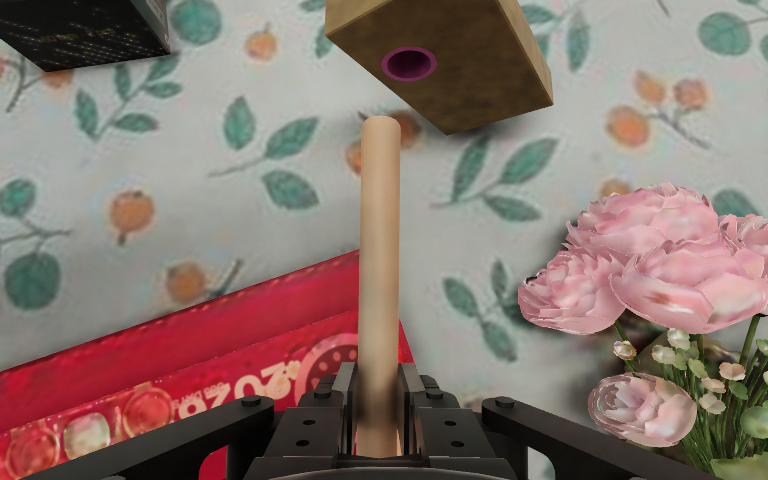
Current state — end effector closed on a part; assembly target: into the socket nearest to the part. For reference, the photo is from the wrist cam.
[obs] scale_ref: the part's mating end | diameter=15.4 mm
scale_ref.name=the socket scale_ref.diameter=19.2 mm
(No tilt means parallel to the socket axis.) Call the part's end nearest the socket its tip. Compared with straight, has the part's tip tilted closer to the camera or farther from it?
Closer to the camera.
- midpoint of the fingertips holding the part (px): (377, 394)
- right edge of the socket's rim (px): (431, 64)
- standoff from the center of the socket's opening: 31 mm

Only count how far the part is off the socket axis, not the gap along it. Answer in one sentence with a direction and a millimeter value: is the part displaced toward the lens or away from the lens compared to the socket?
It is displaced 11 mm toward the lens.

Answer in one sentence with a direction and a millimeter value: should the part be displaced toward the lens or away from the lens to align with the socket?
It should be displaced 11 mm away from the lens.
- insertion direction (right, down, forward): [0.00, -0.98, 0.19]
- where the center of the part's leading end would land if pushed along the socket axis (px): (381, 49)

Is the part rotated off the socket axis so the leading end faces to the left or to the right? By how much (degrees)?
1° right

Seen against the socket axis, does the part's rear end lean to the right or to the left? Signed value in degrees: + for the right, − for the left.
-1
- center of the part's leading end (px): (381, 118)
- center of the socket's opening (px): (408, 65)
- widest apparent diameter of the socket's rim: 44 px
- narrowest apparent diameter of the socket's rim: 28 px
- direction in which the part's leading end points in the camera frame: [0.01, -1.00, 0.06]
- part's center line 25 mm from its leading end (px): (380, 180)
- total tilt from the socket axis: 7°
